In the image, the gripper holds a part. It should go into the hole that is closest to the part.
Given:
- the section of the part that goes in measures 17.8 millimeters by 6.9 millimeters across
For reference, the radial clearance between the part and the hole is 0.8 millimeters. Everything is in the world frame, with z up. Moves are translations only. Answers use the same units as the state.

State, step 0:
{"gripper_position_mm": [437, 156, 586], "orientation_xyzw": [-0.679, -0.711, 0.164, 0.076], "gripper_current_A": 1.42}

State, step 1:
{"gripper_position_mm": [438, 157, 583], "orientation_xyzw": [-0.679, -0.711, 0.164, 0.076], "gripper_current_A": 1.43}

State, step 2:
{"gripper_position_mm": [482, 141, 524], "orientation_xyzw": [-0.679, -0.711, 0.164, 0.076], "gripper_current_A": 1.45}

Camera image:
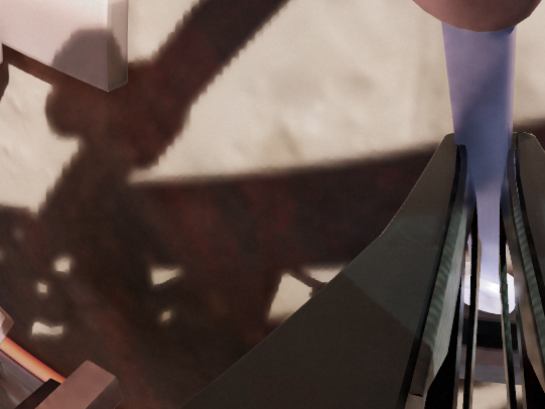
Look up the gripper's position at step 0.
[437, 156, 586]
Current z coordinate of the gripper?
524 mm
